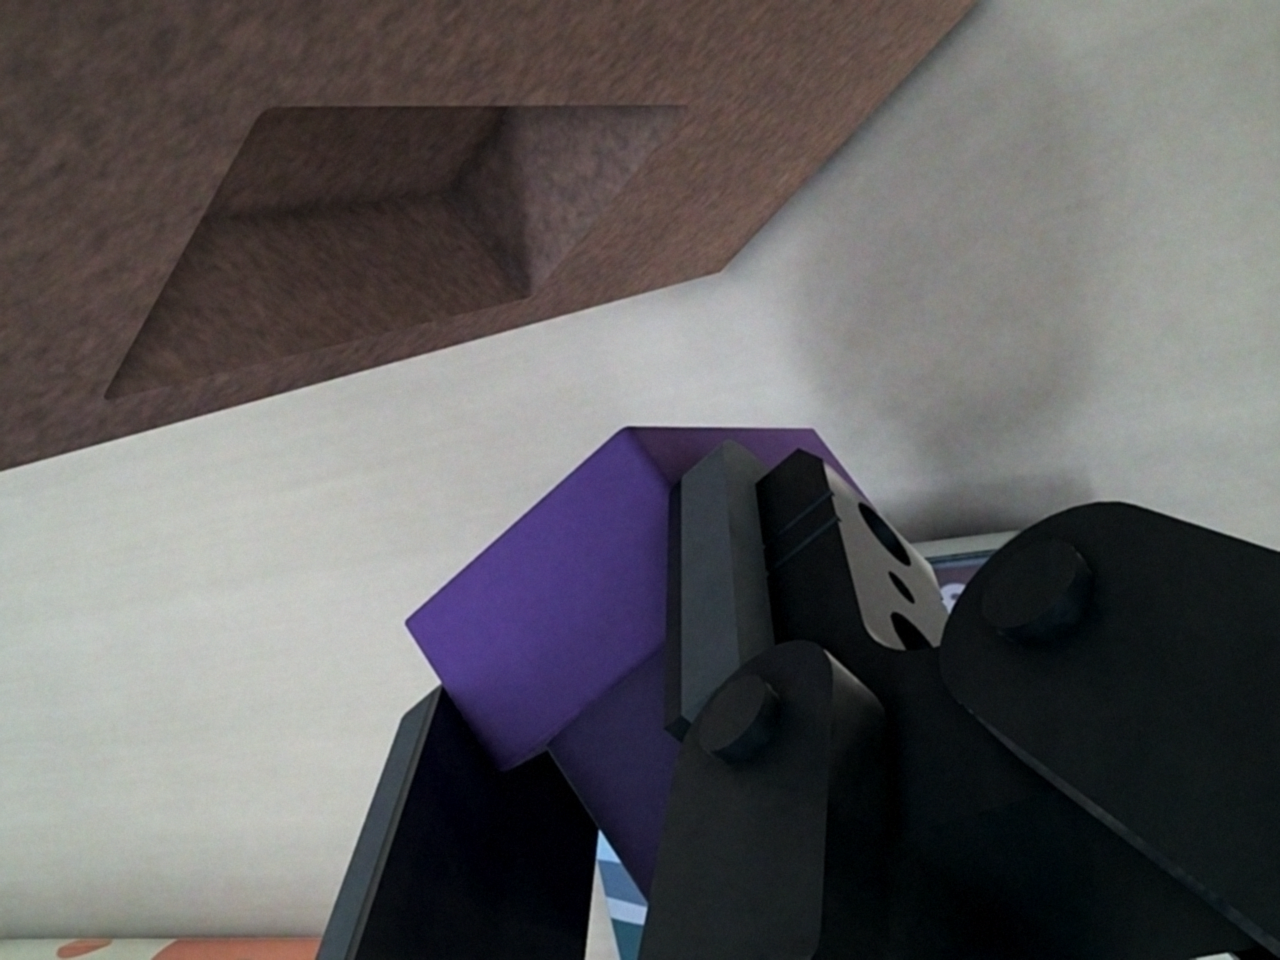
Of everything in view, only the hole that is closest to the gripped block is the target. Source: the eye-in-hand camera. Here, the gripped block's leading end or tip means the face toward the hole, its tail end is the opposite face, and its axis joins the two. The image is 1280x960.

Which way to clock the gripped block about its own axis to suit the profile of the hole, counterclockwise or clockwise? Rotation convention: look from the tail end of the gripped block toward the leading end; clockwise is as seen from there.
counterclockwise
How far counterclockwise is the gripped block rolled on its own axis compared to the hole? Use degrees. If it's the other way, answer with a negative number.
-13
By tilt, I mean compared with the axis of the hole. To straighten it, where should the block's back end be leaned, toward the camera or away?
It should be leaned away from the camera.
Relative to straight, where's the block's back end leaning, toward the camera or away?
It's leaning toward the camera.
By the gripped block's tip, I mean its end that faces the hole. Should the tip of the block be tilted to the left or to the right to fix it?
The tip should be tilted to the left.
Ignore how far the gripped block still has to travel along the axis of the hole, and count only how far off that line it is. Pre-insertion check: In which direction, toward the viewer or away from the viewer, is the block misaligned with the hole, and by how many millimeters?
Away from the viewer, 28 mm
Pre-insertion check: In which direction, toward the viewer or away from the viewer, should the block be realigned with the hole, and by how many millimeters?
Toward the viewer, 28 mm
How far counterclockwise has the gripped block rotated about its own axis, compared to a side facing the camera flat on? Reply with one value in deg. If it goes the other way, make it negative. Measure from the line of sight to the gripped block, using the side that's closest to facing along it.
22
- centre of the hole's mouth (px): x=439, y=231
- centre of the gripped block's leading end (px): x=640, y=509
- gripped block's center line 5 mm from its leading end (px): x=664, y=542
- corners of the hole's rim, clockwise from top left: x=263, y=106, x=690, y=104, x=531, y=297, x=99, y=402
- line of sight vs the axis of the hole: 67°
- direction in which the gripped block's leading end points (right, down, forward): [-0.57, -0.79, 0.23]
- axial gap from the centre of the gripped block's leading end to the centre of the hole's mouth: 31 mm
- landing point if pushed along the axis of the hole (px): x=482, y=312
